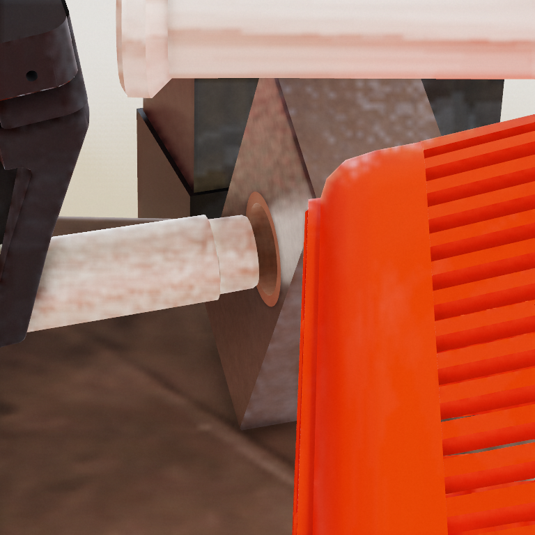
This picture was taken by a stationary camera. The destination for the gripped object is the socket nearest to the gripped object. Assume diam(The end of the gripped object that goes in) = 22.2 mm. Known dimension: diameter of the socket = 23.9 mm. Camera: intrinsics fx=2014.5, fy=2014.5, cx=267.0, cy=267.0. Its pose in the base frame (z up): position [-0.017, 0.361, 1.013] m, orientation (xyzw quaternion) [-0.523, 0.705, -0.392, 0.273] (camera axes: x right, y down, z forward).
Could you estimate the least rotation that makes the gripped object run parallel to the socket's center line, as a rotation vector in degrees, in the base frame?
[3, 0, 4]
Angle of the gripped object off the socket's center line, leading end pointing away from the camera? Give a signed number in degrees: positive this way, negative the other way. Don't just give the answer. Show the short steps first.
Leading end at (251, 250)
50 mm back along its center line: (58, 281)
If it were straight, that would be at (60, 279)
The difference has a component of 3.1 px farther from the camera
At about 0.67 px/mm, that's 3.1 / 0.67 = 4.6 mm
Its tail end leans asin(4.6 / 50) = 5° that way, so its leading end points closer to the camera
Final answer: -5
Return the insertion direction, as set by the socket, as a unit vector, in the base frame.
[0.00, -1.00, 0.00]
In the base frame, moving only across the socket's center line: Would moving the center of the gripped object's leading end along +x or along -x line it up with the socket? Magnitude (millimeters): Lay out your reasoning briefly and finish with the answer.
Move down in the image ≈ 0.0 mm, along [-0.56, 0.00, -0.83]
Move farther from the camera ≈ -1.8 mm, along [0.83, 0.00, -0.56]
x: 0.0 × -0.56 + -1.8 × 0.83 = -1.5 mm
Final answer: 1.5 mm -x
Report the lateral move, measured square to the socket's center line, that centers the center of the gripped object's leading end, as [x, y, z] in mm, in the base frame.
[-1.5, 0.0, 1.0]
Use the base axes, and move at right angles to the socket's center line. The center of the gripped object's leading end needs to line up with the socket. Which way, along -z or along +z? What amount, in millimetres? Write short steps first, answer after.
Move down in the image ≈ 0.0 mm, along [-0.56, 0.00, -0.83]
Move farther from the camera ≈ -1.8 mm, along [0.83, 0.00, -0.56]
z: 0.0 × -0.83 + -1.8 × -0.56 = 1.0 mm
Final answer: 1.0 mm +z
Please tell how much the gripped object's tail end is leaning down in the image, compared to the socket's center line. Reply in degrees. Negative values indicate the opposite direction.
0
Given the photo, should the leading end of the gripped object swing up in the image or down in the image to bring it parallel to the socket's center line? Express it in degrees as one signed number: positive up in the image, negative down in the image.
0
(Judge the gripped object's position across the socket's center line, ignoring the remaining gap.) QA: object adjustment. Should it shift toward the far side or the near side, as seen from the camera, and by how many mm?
Near side, 1.8 mm
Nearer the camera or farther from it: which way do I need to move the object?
Nearer the camera.
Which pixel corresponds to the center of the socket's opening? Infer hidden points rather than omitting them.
(262, 249)
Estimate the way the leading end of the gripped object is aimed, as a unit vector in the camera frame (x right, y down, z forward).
[0.97, -0.16, 0.18]
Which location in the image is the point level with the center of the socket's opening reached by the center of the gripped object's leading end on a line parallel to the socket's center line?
(261, 249)
